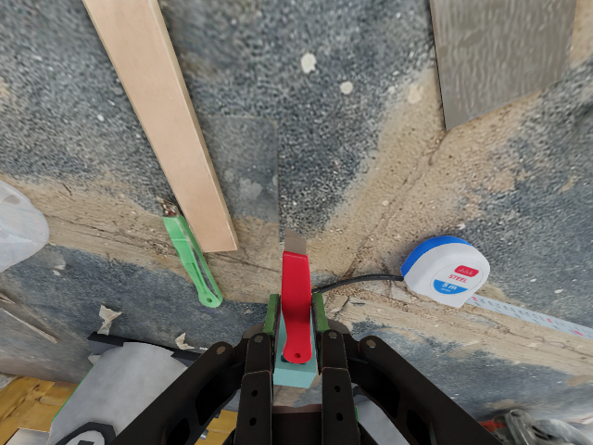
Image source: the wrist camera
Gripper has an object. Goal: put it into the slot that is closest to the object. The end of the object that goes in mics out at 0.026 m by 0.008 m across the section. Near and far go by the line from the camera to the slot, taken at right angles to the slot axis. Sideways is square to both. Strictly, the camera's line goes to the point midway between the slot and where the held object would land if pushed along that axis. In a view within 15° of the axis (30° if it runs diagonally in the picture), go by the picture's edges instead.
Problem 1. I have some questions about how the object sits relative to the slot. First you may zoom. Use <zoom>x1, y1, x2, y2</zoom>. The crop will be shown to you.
<zoom>240, 280, 370, 410</zoom>
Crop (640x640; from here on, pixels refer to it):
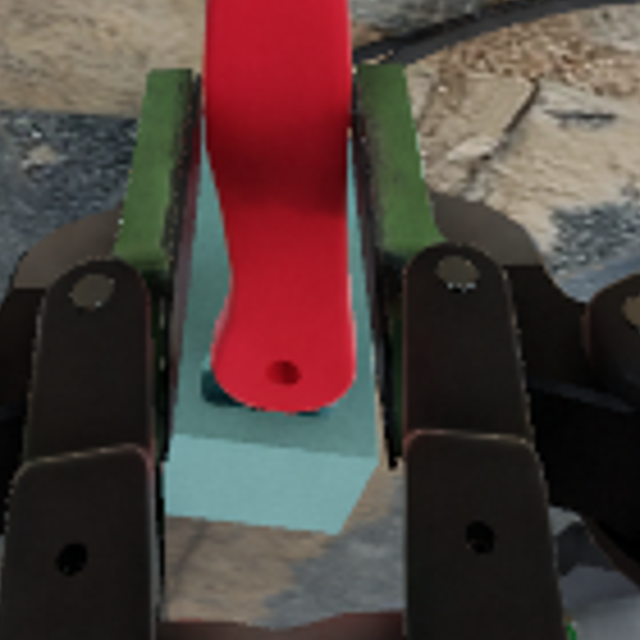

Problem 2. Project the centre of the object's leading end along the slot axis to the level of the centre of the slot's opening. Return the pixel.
(271, 426)

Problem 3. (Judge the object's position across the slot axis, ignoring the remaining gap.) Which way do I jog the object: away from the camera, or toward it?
away

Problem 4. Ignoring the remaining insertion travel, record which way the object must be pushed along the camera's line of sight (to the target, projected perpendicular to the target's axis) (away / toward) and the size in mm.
Away, 6 mm

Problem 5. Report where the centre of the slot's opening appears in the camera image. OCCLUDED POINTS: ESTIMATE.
(269, 384)

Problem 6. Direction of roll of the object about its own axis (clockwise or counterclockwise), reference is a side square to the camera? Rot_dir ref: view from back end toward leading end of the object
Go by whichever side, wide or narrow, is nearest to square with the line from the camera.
clockwise

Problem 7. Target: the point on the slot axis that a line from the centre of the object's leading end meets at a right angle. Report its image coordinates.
(282, 352)

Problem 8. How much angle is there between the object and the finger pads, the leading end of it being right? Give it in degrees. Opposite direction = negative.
0

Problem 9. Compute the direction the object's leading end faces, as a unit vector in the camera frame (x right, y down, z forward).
[0.02, 0.89, 0.46]

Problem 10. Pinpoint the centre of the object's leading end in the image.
(284, 393)

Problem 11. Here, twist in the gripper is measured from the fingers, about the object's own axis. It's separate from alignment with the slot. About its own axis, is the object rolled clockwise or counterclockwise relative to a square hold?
clockwise
